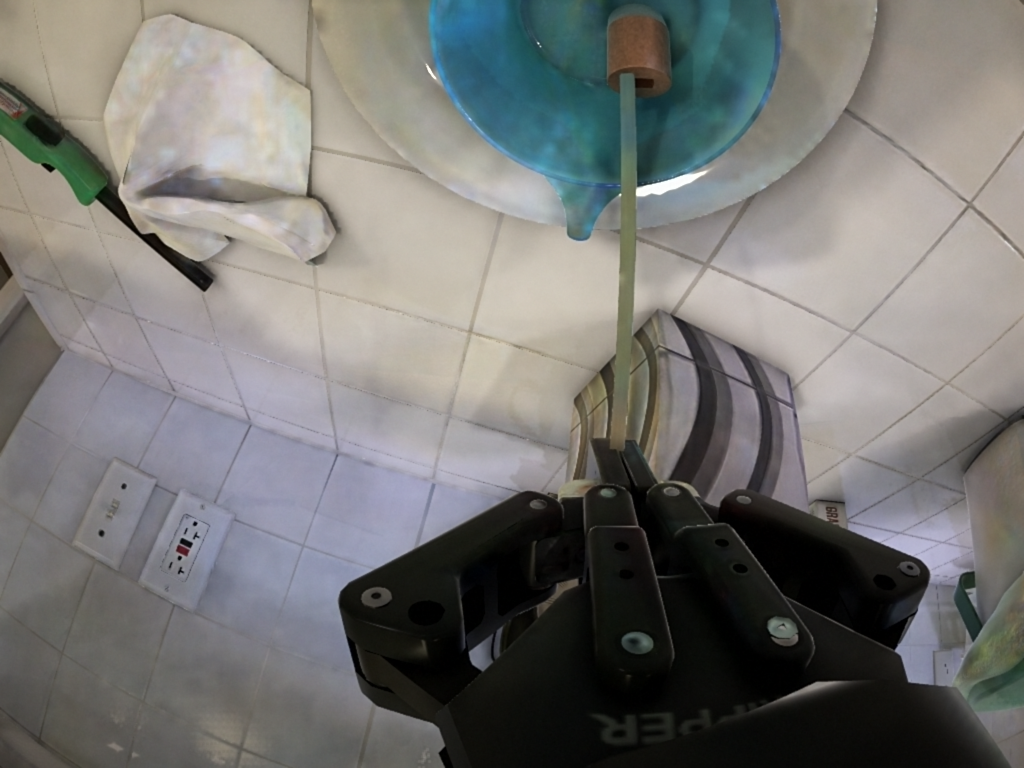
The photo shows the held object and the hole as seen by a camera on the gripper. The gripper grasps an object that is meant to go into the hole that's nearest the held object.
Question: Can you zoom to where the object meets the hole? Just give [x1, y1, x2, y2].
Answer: [570, 50, 700, 180]
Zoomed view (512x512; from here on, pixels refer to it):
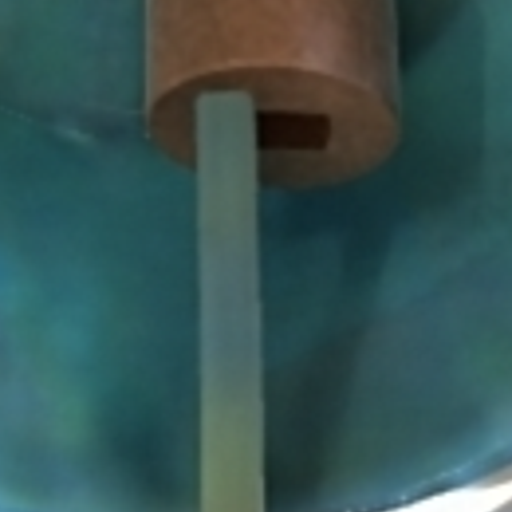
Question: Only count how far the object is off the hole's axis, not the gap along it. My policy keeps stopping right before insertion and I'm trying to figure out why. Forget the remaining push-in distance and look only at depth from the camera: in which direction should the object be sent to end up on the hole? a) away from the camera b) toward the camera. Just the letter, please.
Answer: a
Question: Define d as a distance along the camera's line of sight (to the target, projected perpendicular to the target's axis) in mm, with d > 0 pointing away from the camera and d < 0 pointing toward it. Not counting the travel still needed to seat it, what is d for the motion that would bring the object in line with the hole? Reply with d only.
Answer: 7
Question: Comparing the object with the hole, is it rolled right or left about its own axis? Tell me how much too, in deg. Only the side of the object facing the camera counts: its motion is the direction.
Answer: Hard to tell from this view: somewhere between 21° left and 10° right. I'd look again from closer, or from another side.
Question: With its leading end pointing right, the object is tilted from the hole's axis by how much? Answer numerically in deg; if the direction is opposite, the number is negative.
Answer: -1
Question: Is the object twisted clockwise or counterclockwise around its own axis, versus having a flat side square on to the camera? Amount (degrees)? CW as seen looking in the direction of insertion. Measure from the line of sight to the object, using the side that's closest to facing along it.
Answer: Hard to tell from this view: somewhere between 1° counterclockwise and 32° counterclockwise. I'd look again from closer, or from another side.
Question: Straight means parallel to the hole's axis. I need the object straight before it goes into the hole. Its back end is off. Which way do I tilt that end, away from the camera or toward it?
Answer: Toward the camera.
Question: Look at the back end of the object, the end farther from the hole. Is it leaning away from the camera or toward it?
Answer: Away
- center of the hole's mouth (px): (273, 130)
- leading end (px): (224, 95)
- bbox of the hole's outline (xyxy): [214, 109, 331, 151]
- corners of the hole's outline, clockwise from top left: (214, 109), (331, 113), (329, 151), (216, 146)
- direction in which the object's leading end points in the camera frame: [0.02, -0.98, -0.20]
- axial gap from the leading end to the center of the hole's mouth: 0.001 m
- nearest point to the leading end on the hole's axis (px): (273, 136)
